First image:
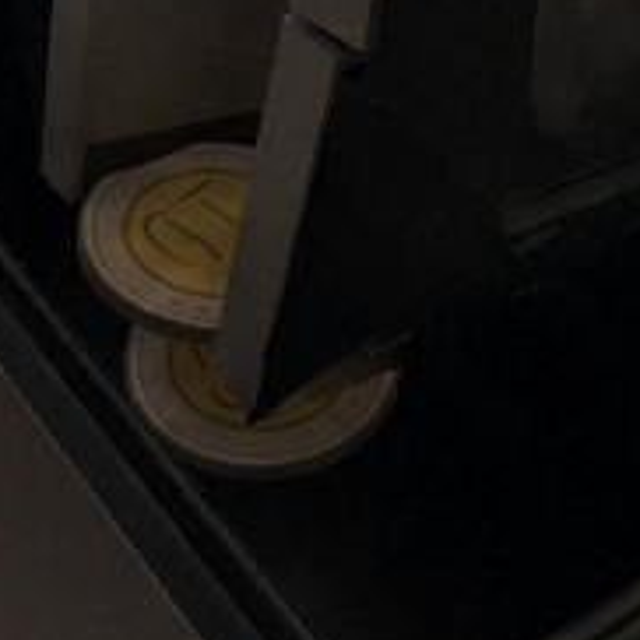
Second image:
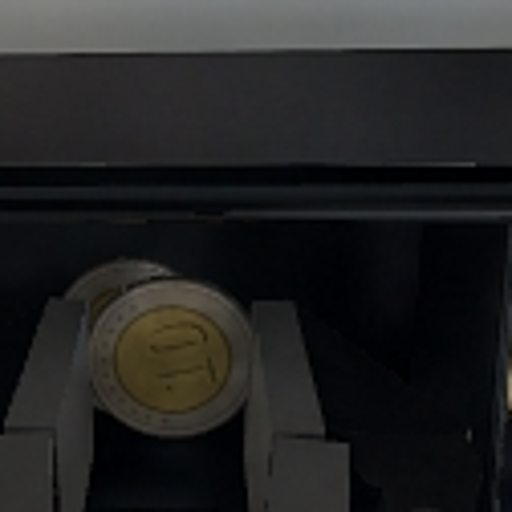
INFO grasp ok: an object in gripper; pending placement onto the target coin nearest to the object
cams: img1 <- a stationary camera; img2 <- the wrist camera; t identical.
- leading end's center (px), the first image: (215, 245)
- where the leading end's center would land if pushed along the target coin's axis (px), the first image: (221, 305)
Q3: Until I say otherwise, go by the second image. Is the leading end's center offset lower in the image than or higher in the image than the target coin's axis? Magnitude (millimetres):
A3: lower, 0.4 mm
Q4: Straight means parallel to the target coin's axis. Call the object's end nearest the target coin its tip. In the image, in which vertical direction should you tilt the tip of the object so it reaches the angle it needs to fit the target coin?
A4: Down
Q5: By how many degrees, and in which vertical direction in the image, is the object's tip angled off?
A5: 11.6° up
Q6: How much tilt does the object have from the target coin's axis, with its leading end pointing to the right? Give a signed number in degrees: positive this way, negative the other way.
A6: -0.5
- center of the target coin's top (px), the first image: (259, 352)
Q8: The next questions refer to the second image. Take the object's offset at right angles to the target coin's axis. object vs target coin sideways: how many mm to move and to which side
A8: 7.1 mm, left
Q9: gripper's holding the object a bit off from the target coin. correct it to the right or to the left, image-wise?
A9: to the left
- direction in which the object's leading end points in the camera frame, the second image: [0.06, -0.42, 0.91]
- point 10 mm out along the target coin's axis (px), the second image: (126, 353)
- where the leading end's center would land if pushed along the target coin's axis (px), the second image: (173, 342)
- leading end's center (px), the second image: (172, 356)
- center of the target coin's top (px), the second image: (131, 340)
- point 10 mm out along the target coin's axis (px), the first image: (255, 289)
